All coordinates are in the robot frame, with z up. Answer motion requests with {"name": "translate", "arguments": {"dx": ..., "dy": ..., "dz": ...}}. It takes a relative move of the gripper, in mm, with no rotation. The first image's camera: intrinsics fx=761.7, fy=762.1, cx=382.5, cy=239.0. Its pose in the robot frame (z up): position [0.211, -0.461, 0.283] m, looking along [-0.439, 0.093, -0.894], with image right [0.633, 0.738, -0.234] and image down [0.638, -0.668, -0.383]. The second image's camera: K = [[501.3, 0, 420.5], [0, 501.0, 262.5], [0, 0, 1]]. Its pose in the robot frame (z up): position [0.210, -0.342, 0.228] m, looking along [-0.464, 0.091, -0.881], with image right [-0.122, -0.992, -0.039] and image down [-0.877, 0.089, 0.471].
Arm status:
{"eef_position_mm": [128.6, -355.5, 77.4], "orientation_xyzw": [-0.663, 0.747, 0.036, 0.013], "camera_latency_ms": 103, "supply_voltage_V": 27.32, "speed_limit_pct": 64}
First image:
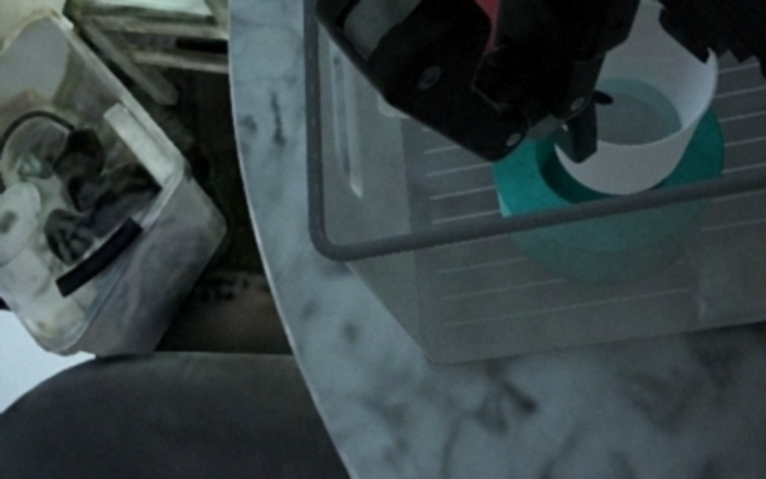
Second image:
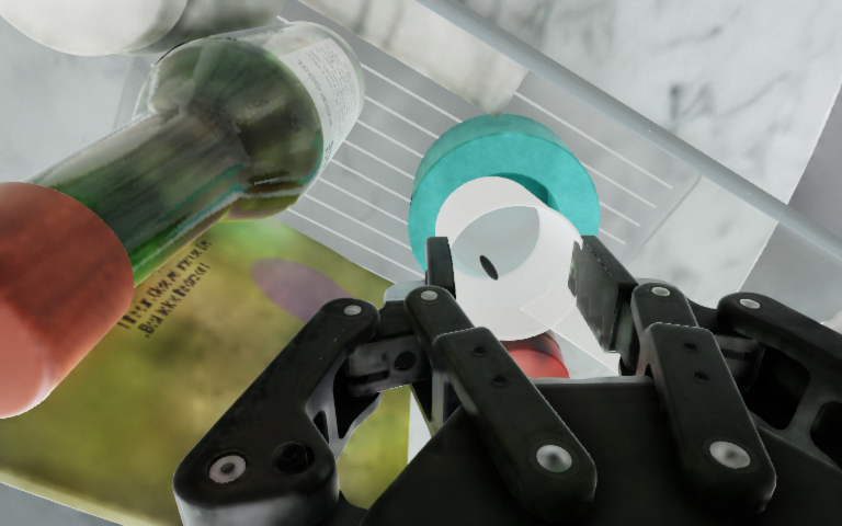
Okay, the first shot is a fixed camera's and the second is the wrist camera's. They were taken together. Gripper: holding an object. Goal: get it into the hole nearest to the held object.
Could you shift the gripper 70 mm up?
{"name": "translate", "arguments": {"dx": 0.0, "dy": 0.0, "dz": 70.0}}
